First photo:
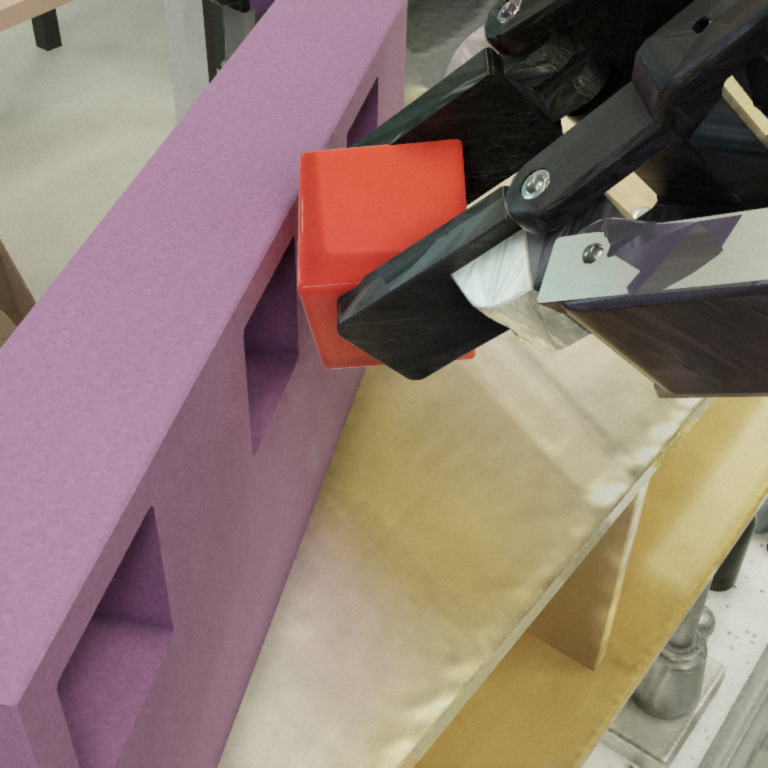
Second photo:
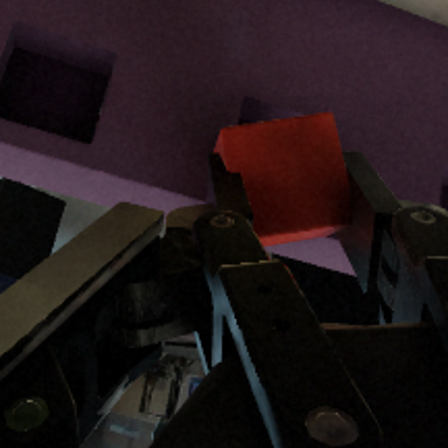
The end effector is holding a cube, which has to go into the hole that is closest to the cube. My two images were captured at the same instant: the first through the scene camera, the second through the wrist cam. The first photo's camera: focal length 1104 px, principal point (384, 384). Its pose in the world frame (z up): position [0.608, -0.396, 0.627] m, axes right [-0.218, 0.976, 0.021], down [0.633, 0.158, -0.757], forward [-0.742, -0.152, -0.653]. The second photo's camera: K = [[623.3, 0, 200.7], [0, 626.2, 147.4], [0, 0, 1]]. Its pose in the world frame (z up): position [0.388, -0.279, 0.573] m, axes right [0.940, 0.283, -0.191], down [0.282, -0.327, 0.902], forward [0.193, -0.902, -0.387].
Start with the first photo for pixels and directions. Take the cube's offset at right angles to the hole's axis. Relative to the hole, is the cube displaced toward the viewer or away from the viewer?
Toward the viewer
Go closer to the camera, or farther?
Farther.
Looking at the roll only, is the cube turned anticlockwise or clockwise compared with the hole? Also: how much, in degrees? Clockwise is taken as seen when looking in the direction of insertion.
anticlockwise, 22 degrees
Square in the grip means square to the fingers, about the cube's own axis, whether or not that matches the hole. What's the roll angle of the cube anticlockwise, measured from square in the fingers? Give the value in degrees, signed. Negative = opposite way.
8
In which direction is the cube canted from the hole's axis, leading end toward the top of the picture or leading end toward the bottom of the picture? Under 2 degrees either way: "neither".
down
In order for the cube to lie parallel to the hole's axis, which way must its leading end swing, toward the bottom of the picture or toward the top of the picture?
up
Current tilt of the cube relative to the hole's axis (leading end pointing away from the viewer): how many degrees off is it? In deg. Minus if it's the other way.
-4
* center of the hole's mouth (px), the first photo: (273, 345)
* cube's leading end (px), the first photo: (310, 263)
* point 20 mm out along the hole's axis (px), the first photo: (375, 361)
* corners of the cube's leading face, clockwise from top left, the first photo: (298, 149), (323, 243), (322, 372), (295, 289)
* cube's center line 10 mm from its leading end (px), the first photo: (364, 259)
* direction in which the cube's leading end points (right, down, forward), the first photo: [-0.99, 0.07, 0.08]
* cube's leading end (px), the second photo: (269, 195)
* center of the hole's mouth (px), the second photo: (282, 153)
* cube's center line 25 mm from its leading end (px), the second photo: (285, 177)
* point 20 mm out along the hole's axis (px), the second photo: (310, 131)
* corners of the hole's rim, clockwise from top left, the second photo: (243, 94), (333, 124), (321, 213), (226, 185)
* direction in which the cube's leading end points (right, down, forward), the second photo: [-0.06, 0.26, 0.96]
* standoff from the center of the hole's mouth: 6.6 mm
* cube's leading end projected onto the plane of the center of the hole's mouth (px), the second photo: (260, 200)
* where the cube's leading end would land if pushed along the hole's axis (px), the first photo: (276, 258)
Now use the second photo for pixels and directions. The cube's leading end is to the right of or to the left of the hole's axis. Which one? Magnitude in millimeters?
left, 7.8 mm
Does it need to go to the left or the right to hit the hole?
right
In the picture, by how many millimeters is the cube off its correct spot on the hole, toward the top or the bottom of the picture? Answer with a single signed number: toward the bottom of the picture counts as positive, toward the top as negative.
+16.0 mm
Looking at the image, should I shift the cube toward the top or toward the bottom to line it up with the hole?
Shift it toward the top of the image.
